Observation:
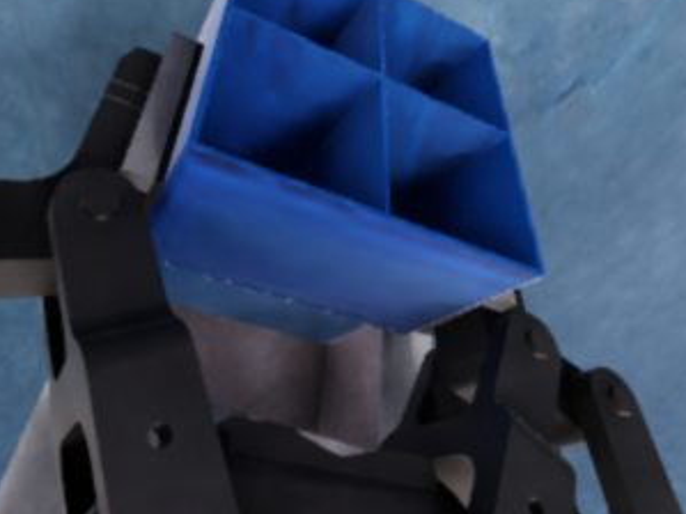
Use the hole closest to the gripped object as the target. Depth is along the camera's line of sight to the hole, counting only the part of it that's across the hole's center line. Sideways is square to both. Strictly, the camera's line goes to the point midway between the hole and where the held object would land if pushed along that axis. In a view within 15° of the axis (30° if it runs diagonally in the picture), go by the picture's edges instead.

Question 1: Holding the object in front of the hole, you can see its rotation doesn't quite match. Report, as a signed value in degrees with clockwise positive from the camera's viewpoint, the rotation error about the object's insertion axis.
-4 degrees
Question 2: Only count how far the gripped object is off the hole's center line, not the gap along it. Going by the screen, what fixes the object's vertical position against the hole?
Bring it lower
